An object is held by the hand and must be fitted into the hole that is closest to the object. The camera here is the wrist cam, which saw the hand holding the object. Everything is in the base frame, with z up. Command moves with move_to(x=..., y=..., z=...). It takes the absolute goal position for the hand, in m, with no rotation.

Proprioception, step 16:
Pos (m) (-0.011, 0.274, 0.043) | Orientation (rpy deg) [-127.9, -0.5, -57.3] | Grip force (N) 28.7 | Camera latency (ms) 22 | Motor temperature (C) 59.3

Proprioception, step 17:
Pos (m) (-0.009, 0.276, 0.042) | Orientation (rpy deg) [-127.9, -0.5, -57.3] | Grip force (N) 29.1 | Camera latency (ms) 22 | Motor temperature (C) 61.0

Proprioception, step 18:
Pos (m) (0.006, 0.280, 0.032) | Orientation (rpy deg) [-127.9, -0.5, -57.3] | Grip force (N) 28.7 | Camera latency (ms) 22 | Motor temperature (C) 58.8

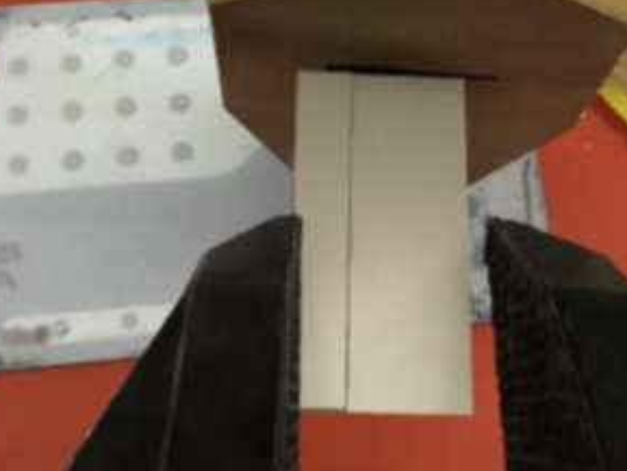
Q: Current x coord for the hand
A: 0.006 m

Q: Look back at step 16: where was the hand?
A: (-0.011, 0.274, 0.043)
